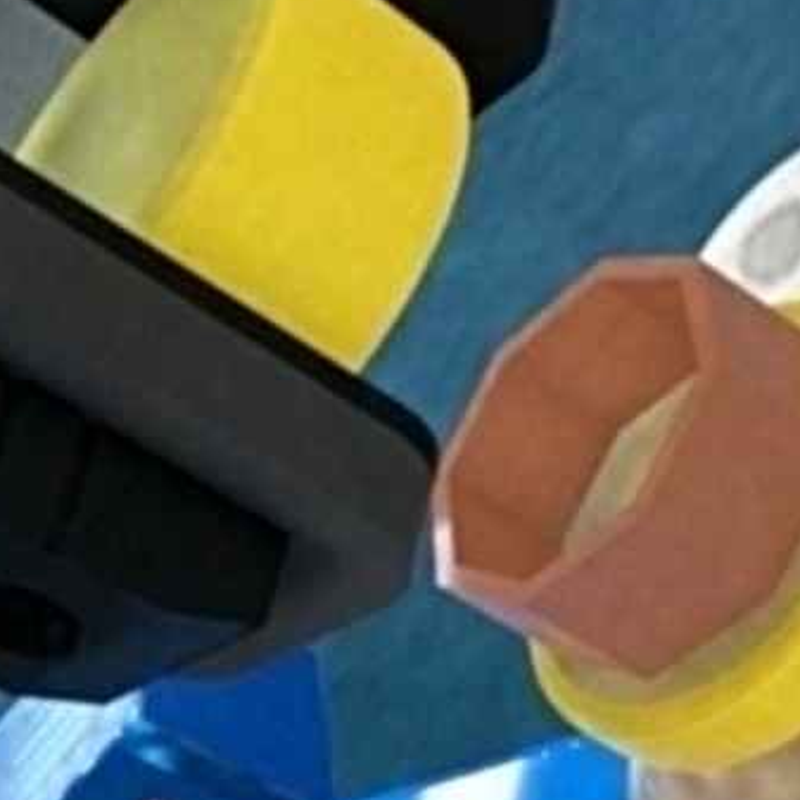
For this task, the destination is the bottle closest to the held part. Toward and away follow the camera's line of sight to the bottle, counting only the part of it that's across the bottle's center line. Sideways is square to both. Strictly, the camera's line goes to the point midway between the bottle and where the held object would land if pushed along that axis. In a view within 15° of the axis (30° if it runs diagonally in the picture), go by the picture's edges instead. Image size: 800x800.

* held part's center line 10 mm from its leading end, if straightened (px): (143, 192)
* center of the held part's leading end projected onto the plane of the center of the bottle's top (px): (565, 457)
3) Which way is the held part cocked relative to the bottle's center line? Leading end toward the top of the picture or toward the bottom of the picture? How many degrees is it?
2 deg down
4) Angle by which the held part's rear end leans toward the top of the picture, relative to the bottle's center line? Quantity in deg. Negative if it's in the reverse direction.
2
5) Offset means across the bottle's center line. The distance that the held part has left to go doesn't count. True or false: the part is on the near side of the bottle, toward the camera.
True
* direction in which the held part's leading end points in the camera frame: [0.81, 0.48, 0.34]
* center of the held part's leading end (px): (292, 285)
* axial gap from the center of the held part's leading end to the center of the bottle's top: 20.1 mm
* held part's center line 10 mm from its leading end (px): (146, 186)
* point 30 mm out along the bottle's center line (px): (149, 161)
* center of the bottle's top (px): (563, 424)
